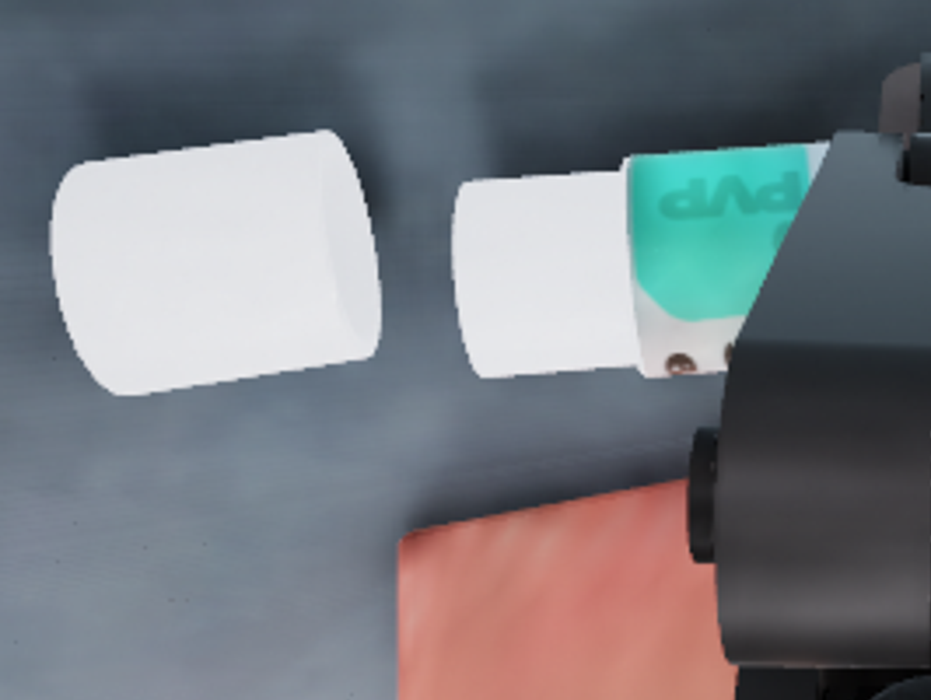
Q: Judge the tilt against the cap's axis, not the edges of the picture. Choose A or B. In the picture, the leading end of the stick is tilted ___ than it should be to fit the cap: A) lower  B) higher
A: B
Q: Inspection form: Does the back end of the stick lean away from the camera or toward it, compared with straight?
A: The back end leans 4° toward the camera.
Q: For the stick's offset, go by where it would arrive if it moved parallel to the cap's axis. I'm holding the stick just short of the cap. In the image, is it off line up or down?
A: down
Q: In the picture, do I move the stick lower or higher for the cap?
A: Move it higher in the picture.
